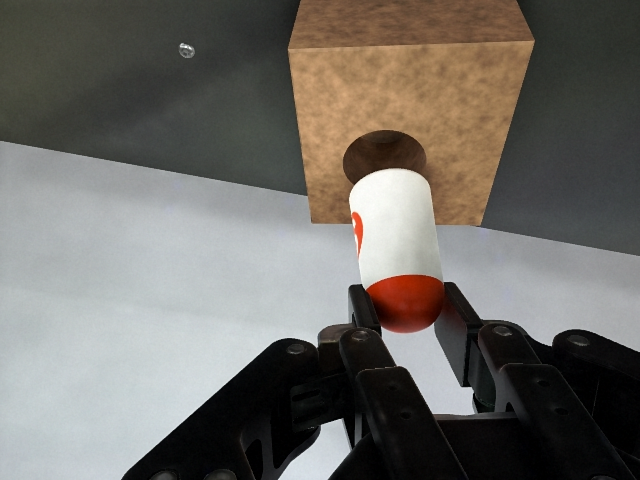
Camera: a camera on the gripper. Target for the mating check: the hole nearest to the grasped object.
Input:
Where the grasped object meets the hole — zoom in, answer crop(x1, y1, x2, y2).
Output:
crop(250, 40, 530, 320)
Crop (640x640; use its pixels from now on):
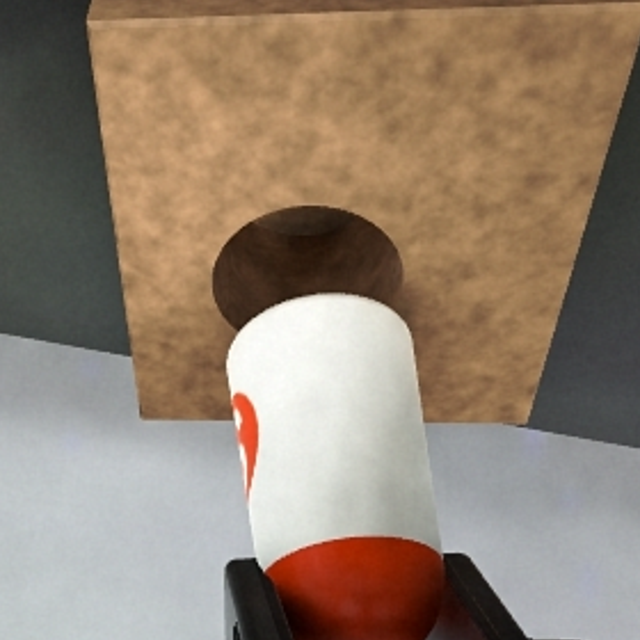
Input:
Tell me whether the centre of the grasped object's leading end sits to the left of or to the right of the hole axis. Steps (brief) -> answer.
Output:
Leading end at (316, 346), hole at (306, 284)
Gap along the axis ≈ 6.8 mm
Pushed straight in, it lands at (316, 321)
Its miss has a component of 9.3 px right
Scale that way ≈ 5.48 px/mm
Offset = 9.3 / 5.48 = 1.7 mm
So: right
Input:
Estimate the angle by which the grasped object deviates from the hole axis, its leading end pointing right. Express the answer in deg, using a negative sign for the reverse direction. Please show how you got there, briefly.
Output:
Leading end at (316, 346)
50 mm back along its center line: (354, 597)
If it were straight, that would be at (321, 574)
The difference has a component of 33.4 px right
At about 6.54 px/mm, that's 33.4 / 6.54 = 5.1 mm
Its back end leans asin(5.1 / 50) = 6° that way, so its leading end points left
So: -6
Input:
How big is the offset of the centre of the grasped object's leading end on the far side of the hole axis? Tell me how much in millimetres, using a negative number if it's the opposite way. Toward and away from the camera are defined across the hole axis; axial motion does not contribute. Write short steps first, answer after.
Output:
Leading end at (316, 346), hole at (306, 284)
Gap along the axis ≈ 6.8 mm
Pushed straight in, it lands at (316, 321)
Its miss has a component of 37.1 px to the far side
Scale that way ≈ 4.1 px/mm
Offset = 37.1 / 4.1 = 9.0 mm
So: 9.0
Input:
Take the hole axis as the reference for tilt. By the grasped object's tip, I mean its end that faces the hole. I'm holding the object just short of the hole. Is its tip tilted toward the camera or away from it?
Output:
Toward the camera.
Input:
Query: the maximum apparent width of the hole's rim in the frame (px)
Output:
192
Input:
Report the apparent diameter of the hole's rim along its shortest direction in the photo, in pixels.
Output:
146
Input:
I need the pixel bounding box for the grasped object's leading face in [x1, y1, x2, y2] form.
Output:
[228, 287, 406, 396]
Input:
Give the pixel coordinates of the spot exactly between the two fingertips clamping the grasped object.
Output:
(342, 607)
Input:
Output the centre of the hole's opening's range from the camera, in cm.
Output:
18.9 cm
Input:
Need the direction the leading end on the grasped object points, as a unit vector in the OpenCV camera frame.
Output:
[-0.04, -0.85, 0.52]
